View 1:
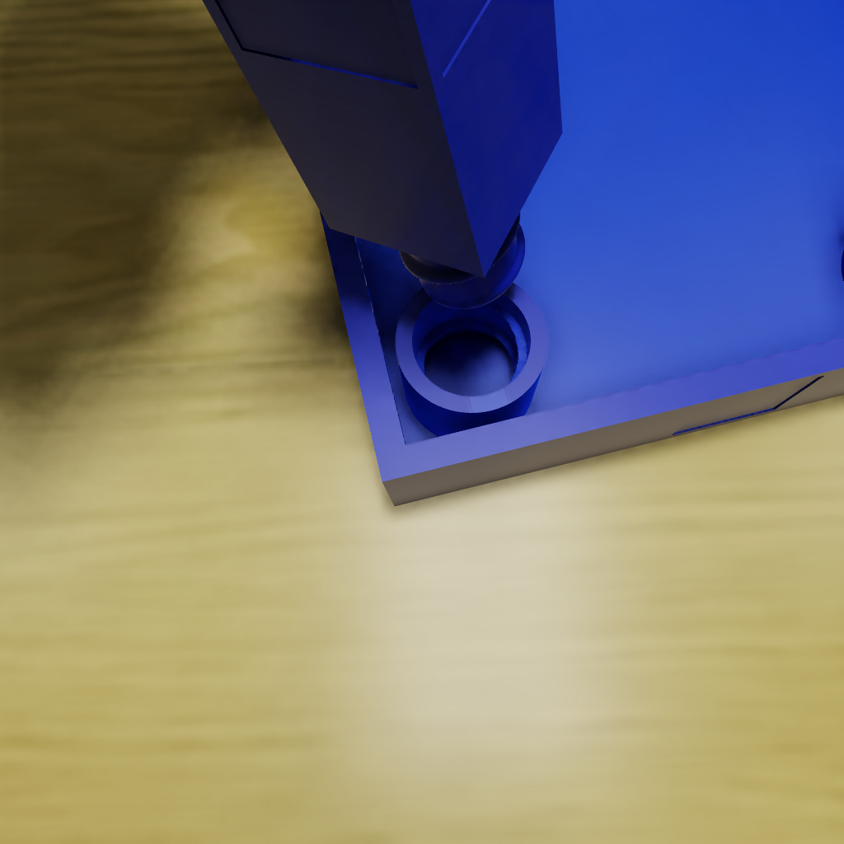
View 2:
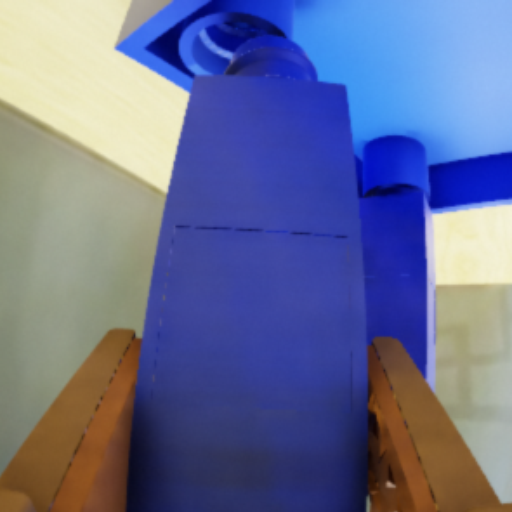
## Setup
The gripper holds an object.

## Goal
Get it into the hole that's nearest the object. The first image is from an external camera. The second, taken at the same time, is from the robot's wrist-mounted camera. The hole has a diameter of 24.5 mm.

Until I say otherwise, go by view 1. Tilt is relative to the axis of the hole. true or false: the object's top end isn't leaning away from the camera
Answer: false
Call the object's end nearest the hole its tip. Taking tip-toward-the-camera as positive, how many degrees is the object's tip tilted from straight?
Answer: 6 degrees
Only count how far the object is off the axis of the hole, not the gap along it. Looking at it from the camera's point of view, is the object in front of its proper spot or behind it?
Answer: behind
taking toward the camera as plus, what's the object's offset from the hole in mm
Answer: -11.4 mm
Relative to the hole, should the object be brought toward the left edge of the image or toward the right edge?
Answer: It should be brought toward the right edge.
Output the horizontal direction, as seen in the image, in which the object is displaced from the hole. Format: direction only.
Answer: left
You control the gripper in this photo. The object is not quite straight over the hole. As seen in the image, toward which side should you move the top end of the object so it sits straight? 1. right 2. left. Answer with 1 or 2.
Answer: 1
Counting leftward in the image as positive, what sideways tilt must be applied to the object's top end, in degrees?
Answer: -11°
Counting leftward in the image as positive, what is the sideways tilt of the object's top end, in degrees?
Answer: 11°
